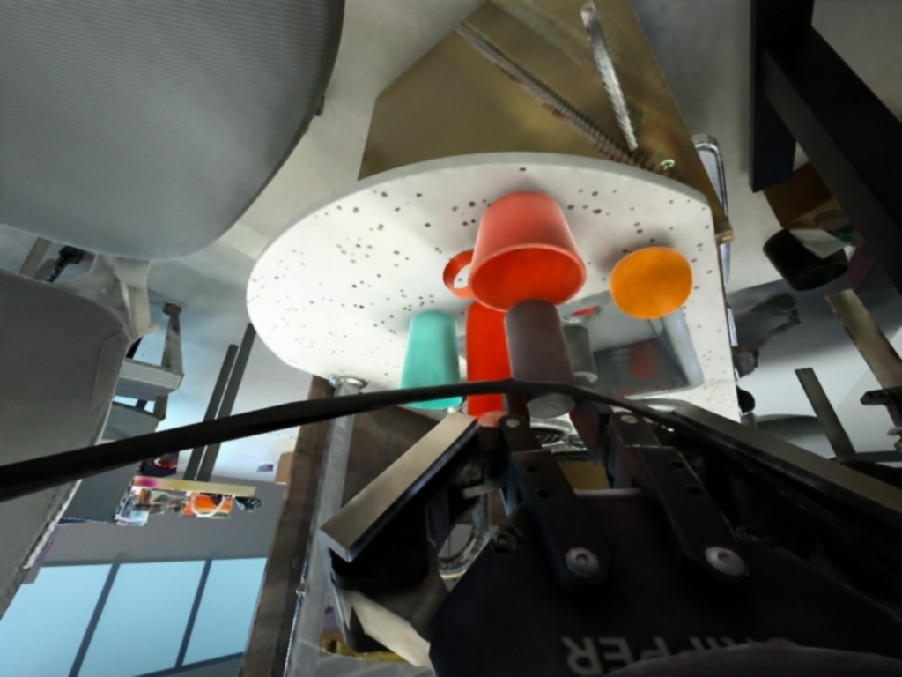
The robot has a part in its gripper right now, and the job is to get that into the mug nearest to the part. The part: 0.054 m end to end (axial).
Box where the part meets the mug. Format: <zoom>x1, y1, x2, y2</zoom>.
<zoom>380, 180, 670, 470</zoom>
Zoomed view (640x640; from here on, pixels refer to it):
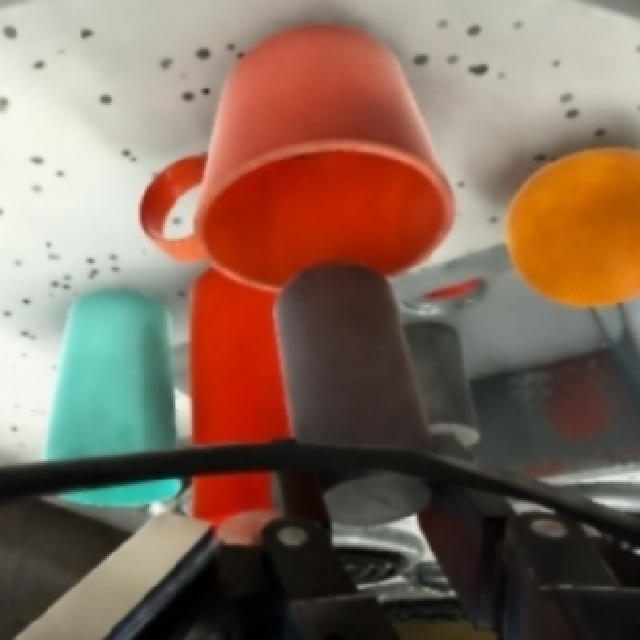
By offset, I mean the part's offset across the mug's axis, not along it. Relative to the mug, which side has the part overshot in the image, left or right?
Right
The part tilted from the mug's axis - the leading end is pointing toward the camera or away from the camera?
Away
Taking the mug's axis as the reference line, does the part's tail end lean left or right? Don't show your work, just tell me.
Right
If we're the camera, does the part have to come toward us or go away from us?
toward us
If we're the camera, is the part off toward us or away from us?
away from us
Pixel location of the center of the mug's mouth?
(320, 229)
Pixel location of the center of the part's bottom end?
(330, 293)
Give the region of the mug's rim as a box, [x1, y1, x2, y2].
[203, 149, 443, 290]
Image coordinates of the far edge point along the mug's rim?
(325, 290)
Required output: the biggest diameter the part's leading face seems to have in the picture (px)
107
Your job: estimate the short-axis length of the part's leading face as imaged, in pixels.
67
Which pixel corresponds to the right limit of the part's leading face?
(384, 284)
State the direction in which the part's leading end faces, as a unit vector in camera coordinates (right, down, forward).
[-0.02, -0.79, 0.61]
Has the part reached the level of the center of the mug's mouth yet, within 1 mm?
No
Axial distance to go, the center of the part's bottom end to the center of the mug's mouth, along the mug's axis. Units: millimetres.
9.6 mm
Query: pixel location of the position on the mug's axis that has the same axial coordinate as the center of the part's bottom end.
(323, 264)
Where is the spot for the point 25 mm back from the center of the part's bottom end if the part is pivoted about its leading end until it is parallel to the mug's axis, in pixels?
(338, 389)
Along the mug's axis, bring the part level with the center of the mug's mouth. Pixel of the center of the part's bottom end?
(327, 259)
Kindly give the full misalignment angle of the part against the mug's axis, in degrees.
10
